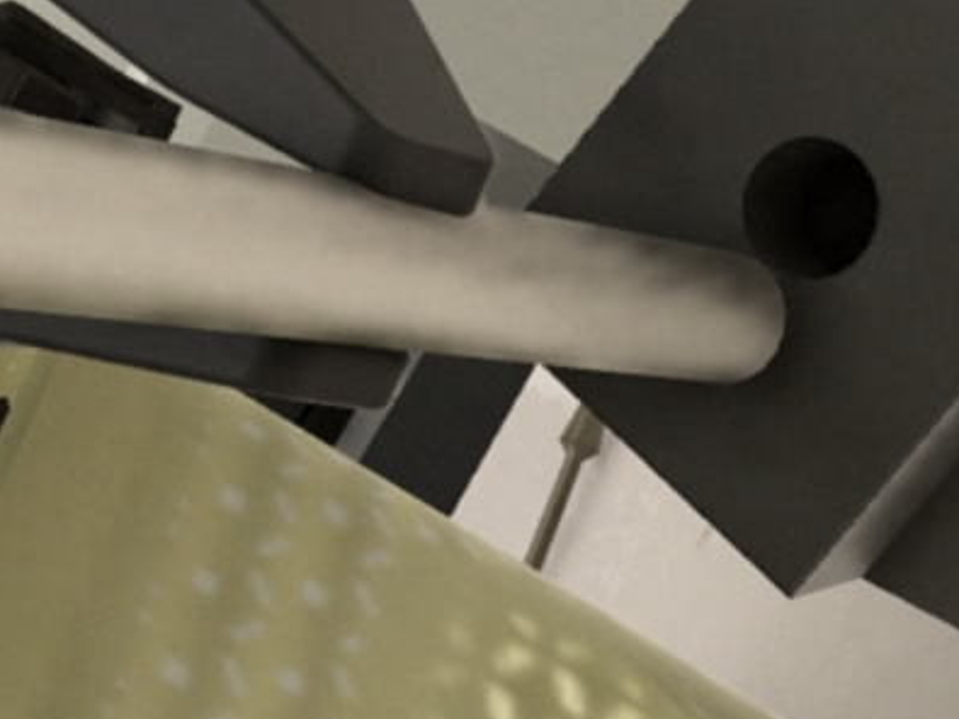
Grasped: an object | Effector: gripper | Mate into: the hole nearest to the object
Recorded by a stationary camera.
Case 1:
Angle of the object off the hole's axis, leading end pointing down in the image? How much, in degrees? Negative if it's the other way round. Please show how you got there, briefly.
Leading end at [733, 318]
50 mm back along its center line: [304, 254]
If it were straight, that would be at [422, 320]
The difference has a component of 58.0 px up in the image
At about 18.28 px/mm, that's 58.0 / 18.28 = 3.2 mm
Its rear end leans asin(3.2 / 50) = 4° that way, so its leading end points down in the image
Final answer: 4
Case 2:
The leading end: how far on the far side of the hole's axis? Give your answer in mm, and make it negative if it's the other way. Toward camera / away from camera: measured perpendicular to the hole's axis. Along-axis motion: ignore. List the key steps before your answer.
Leading end at [733, 318], hole at [809, 208]
Gap along the axis ≈ 5.4 mm
Pushed straight in, it lands at [758, 318]
Its miss has a component of 45.3 px away from the camera
Scale that way ≈ 12.95 px/mm
Offset = 45.3 / 12.95 = 3.5 mm
Final answer: 3.5
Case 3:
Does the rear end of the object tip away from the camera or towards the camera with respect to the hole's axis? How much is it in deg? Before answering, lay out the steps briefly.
If it were straight, the object would be seen about 20° from end-on
It's seen about 29° from end-on
Its rear end leans 29 - 20 = 9° away from the camera, so its leading end points towards the camera
Final answer: away, 9°
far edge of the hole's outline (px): [741, 204]
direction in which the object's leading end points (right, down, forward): [0.44, 0.11, 0.89]
